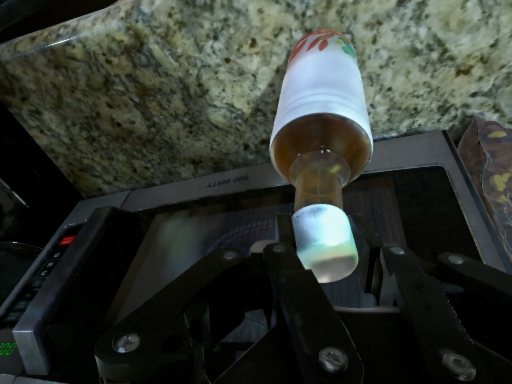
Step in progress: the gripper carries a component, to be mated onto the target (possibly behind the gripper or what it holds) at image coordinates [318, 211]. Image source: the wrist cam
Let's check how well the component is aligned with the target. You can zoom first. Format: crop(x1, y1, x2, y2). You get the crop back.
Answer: crop(270, 170, 410, 310)
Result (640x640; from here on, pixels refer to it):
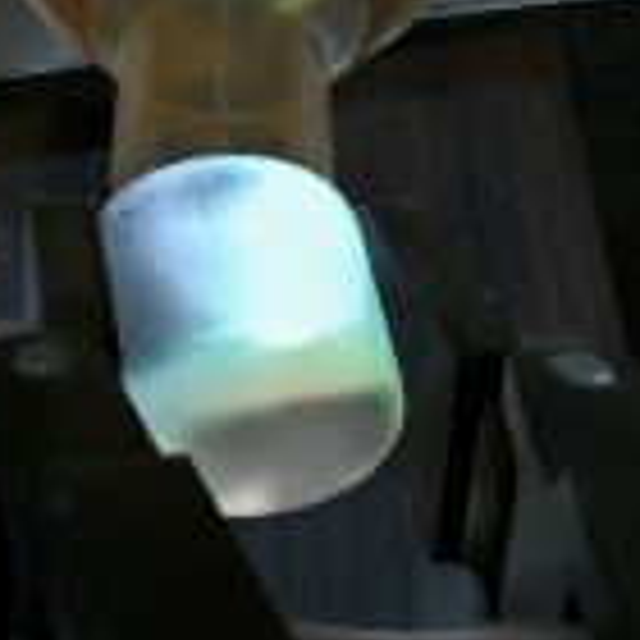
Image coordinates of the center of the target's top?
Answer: [220, 190]
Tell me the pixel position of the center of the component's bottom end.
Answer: [220, 254]
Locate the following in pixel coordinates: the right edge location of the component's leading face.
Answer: [362, 246]
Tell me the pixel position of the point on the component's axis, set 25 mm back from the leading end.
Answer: [248, 443]
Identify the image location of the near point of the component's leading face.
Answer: [221, 154]
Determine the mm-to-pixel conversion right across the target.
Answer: 8.9
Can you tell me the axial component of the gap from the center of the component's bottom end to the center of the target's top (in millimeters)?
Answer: 9.6 mm
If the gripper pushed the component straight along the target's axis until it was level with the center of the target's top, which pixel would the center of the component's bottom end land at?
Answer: [221, 191]
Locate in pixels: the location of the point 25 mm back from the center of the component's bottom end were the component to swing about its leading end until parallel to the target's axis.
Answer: [217, 447]
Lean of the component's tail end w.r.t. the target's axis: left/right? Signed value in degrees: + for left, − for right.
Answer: -6.9
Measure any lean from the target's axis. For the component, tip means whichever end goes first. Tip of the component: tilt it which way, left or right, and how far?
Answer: 6.9° to the right
